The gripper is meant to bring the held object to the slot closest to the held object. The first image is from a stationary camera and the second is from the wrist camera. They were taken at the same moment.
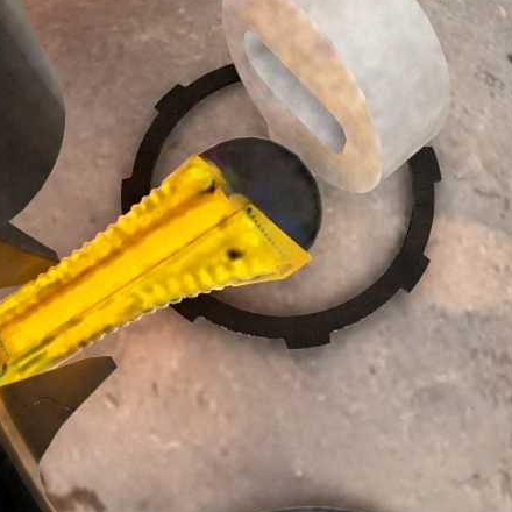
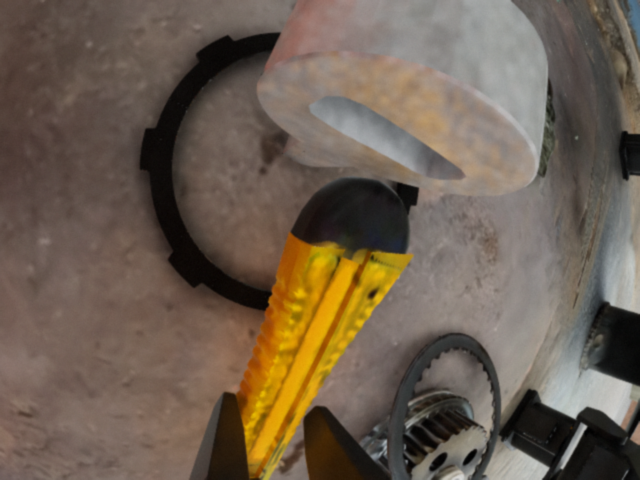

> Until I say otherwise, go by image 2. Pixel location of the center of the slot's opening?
(392, 144)

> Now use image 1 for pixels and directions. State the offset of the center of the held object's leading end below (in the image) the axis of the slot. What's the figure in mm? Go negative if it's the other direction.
20

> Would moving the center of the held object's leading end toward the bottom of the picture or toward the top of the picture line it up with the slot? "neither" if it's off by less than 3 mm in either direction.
Up

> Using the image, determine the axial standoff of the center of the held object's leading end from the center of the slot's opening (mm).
4 mm

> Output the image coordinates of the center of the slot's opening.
(291, 92)

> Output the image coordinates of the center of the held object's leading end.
(307, 169)

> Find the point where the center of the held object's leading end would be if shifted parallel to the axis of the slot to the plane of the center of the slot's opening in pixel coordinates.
(318, 160)

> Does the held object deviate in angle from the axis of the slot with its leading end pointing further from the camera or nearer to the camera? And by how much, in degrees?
Nearer, 5.4°

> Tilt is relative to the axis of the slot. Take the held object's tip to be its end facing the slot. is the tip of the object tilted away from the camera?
no

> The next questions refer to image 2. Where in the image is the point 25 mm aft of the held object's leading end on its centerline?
(349, 258)

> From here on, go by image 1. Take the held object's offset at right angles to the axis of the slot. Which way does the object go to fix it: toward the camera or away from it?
Toward the camera, 14 mm.

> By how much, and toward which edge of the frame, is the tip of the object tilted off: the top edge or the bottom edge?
2.2° toward the bottom edge

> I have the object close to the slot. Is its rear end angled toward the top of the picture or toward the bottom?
Top

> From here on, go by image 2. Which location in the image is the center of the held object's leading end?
(381, 184)

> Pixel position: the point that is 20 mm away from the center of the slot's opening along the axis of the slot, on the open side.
(367, 223)

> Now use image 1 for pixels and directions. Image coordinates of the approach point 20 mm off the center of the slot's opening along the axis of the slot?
(232, 132)

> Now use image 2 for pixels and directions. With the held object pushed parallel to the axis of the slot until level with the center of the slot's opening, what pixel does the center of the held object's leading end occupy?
(385, 170)

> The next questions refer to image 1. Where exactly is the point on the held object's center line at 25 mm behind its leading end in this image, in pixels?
(237, 216)

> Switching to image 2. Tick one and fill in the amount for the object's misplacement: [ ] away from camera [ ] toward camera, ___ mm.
Away from camera, 25 mm

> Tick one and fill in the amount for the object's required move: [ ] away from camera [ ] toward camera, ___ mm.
Toward camera, 25 mm
